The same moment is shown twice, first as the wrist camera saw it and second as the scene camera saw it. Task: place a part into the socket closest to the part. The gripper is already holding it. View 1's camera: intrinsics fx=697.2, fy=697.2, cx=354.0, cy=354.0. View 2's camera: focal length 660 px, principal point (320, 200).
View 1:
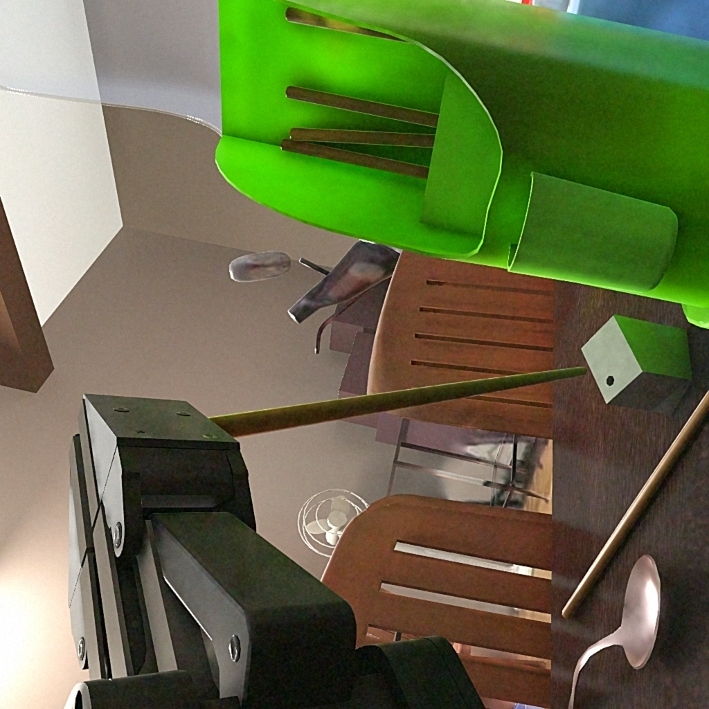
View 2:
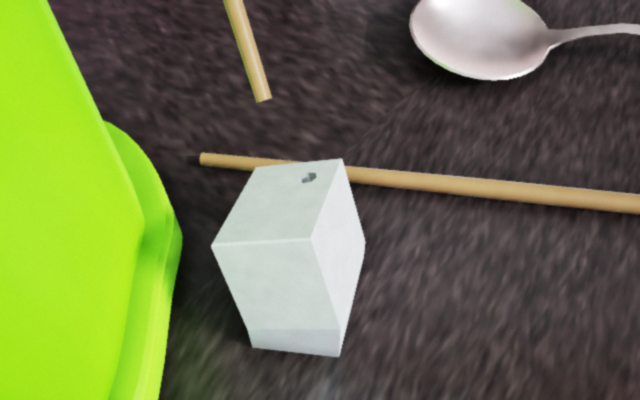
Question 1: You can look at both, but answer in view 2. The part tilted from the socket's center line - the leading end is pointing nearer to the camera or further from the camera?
nearer

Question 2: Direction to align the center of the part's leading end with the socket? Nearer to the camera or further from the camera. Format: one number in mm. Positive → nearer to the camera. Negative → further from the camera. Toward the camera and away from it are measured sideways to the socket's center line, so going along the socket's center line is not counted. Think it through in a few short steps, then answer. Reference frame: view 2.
View 2: leading end at (264, 100), socket at (307, 177)
View 1: leading end at (582, 371), socket at (610, 380)
Let g be the gap along the axis, d the offset away from view 2's camera, and s the offset to the right in view 2
s ≈ -4.7 mm
In view 2 it looks 23.5 mm out along the axis: 0.87 g + 0.49 d + 0.01 s = 23.5
In view 1 it looks 13.2 mm out along the axis: 0.72 g - 0.64 d + 0.25 s = 13.2
Solving: g = 24.3 mm, d = 4.9 mm
Answer: +4.9

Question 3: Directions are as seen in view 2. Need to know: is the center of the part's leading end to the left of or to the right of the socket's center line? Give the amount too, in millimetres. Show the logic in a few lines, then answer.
Leading end at (264, 100), socket at (307, 177)
Gap along the axis ≈ 24.3 mm
Pushed straight in, it lands at (289, 174)
Its miss has a component of 16.3 px to the left
Scale that way ≈ 3.47 px/mm
Offset = 16.3 / 3.47 = 4.7 mm
Answer: left, 4.7 mm
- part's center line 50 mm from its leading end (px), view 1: (528, 379)
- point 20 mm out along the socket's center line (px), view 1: (579, 375)
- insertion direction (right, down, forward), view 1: [0.91, 0.14, 0.40]
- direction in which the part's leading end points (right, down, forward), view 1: [0.71, -0.06, 0.70]
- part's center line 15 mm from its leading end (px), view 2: (247, 46)
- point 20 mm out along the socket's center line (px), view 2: (288, 115)
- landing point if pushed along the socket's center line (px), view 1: (620, 377)
